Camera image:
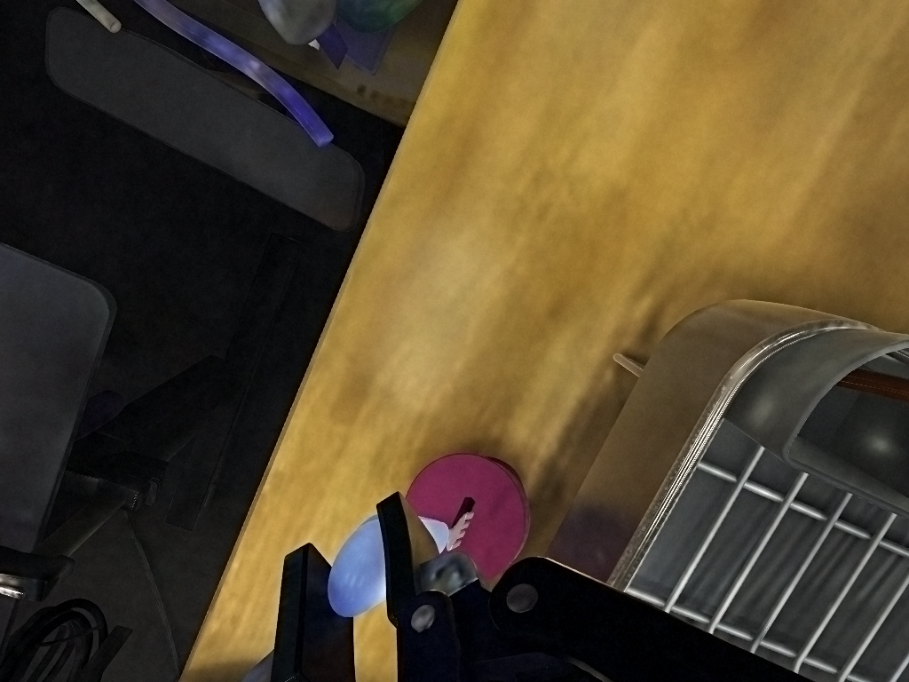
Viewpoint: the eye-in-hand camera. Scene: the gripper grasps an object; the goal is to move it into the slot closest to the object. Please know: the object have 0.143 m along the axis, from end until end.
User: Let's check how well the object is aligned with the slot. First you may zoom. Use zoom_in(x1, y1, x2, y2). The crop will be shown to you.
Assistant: zoom_in(420, 460, 540, 580)
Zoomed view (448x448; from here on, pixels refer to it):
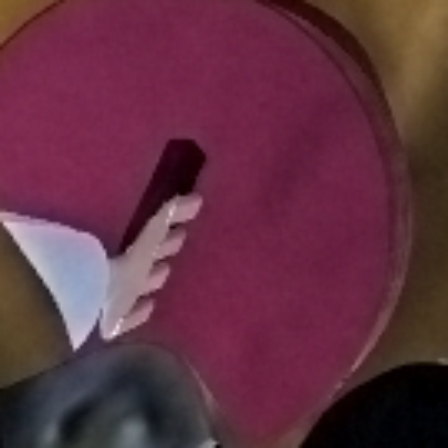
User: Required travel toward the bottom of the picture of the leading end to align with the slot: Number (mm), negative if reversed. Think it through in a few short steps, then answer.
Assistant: Leading end at [170, 256], slot at [157, 213]
Gap along the axis ≈ 28.0 mm
Pushed straight in, it lands at [207, 246]
Its miss has a component of 32.2 px toward the bottom of the picture
Scale that way ≈ 7.26 px/mm
Offset = 32.2 / 7.26 = 4.4 mm
=> -4.4
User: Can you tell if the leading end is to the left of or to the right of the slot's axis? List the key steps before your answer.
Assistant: Leading end at [170, 256], slot at [157, 213]
Gap along the axis ≈ 28.0 mm
Pushed straight in, it lands at [207, 246]
Its miss has a component of 49.1 px to the right
Scale that way ≈ 6.73 px/mm
Offset = 49.1 / 6.73 = 7.3 mm
=> Right
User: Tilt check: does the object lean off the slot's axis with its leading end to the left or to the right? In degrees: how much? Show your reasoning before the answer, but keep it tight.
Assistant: Leading end at [170, 256]
50 mm back along its center line: [78, 291]
If it were straight, that would be at [81, 282]
The difference has a component of 2.6 px to the left
At about 9.08 px/mm, that's 2.6 / 9.08 = 0.3 mm
Its tail end leans asin(0.3 / 50) = 0° that way
=> 0 degrees
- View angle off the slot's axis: 12 degrees
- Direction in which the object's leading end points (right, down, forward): [0.22, 0.27, 0.94]
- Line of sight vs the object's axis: 12 degrees
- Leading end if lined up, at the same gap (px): [116, 220]
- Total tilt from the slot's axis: 1 degree
